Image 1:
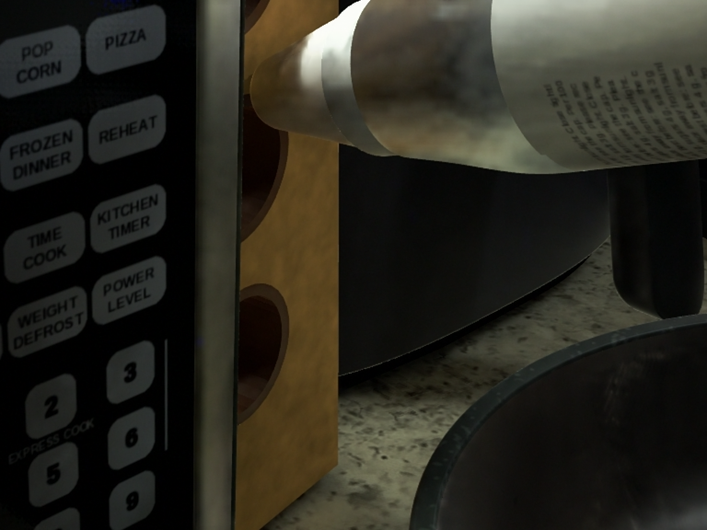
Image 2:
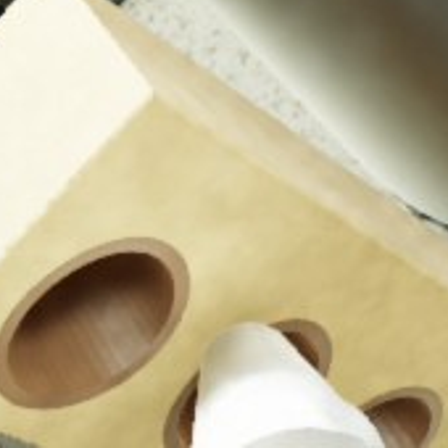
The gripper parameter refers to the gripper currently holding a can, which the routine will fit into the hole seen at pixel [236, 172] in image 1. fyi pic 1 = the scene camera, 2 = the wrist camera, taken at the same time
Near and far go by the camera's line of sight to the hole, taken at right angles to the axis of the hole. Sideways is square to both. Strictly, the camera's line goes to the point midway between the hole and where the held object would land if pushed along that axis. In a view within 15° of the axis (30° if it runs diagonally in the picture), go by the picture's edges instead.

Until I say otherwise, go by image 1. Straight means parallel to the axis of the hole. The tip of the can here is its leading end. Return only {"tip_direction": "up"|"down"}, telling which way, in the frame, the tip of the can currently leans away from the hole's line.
{"tip_direction": "down"}
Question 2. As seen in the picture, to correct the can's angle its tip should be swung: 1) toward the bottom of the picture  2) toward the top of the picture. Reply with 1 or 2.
2
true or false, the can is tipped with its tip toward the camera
false
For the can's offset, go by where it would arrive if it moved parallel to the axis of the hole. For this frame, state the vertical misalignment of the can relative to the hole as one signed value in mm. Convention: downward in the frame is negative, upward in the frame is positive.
+21 mm
